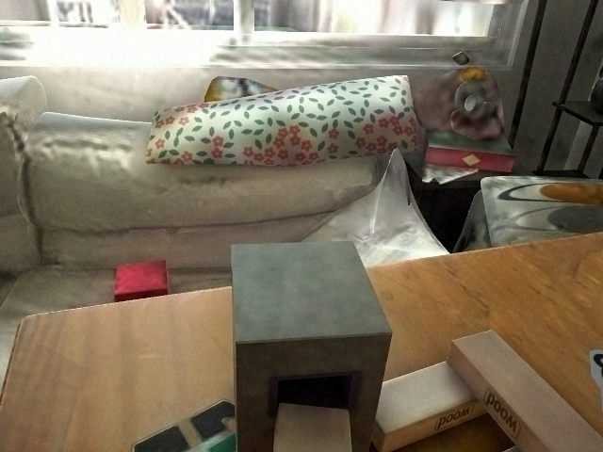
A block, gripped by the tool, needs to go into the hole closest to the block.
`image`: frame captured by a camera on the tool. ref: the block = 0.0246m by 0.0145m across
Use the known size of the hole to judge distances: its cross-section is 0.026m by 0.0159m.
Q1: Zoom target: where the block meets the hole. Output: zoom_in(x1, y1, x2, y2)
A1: zoom_in(230, 322, 360, 452)
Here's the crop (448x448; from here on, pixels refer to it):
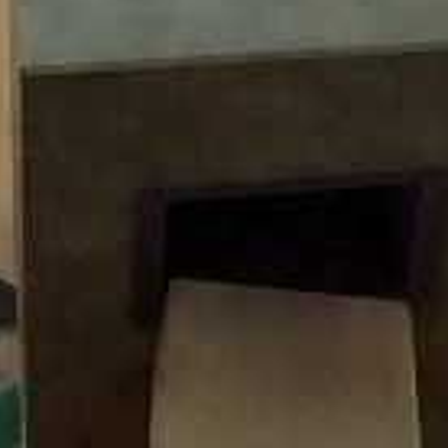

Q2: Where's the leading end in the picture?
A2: x=280, y=332

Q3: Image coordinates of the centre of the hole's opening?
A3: x=290, y=246

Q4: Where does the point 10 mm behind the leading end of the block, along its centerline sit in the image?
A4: x=280, y=418

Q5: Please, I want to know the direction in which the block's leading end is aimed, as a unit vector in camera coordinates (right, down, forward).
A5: [0.01, -0.52, 0.85]

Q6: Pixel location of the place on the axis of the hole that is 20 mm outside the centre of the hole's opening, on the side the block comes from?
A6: x=326, y=418

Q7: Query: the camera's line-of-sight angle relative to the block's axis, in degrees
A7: 52 degrees

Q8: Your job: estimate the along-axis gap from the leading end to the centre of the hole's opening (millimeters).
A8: 3.6 mm

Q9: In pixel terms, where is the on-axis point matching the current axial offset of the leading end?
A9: x=296, y=274

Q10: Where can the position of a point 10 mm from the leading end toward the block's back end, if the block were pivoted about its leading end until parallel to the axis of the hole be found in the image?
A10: x=296, y=417

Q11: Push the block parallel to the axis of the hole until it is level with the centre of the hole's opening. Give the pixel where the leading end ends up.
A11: x=274, y=304

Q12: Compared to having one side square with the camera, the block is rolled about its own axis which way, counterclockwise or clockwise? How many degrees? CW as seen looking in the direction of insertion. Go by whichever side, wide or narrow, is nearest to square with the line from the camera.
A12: Clockwise, 9 degrees

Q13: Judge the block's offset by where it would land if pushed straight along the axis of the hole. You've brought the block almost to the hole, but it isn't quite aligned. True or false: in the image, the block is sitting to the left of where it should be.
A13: True

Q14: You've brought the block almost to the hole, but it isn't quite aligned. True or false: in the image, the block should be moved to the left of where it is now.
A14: False

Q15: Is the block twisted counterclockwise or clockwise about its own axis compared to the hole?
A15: Clockwise

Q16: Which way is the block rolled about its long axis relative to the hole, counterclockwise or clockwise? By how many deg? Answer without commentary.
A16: Clockwise, 5 degrees

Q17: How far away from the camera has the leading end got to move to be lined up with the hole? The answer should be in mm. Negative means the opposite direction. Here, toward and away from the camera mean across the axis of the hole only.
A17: -8.2

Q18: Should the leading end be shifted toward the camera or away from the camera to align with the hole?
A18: Toward

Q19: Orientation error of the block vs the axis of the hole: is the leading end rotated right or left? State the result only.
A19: Right

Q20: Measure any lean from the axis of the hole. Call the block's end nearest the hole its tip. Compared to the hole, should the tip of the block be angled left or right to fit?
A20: Left.
